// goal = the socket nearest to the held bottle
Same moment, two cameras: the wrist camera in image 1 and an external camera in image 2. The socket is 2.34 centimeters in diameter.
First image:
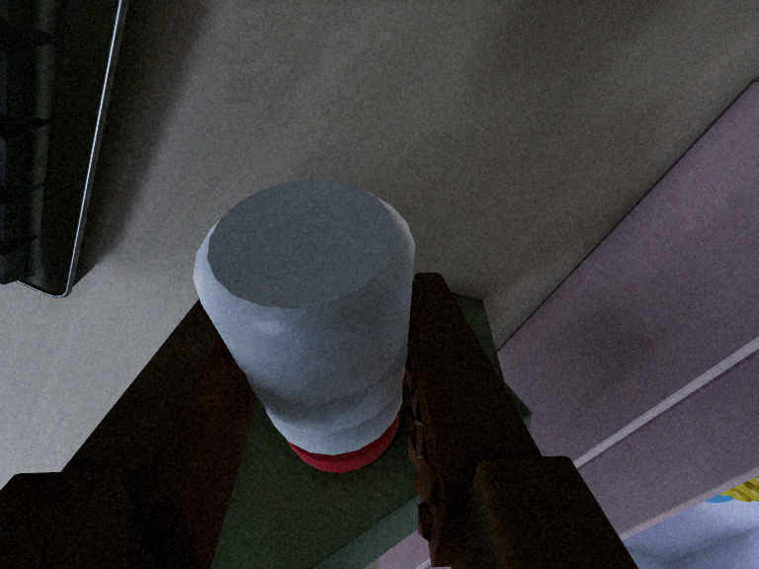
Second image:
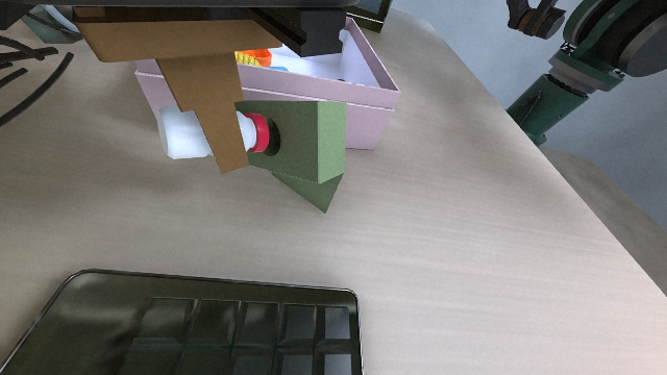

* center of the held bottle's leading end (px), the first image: (342, 412)
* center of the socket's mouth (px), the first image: (348, 407)
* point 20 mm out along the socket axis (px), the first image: (313, 361)
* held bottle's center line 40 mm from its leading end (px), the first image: (309, 262)
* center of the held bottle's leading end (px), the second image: (260, 133)
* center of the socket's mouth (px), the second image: (266, 136)
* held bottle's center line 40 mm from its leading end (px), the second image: (174, 133)
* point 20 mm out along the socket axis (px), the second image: (235, 141)
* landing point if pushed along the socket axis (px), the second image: (267, 132)
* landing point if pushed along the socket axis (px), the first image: (349, 421)

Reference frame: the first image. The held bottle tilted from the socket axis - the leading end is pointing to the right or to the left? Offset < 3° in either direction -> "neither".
left

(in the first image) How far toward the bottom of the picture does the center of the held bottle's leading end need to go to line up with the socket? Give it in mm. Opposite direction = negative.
-3

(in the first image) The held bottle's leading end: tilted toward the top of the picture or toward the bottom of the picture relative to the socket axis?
down
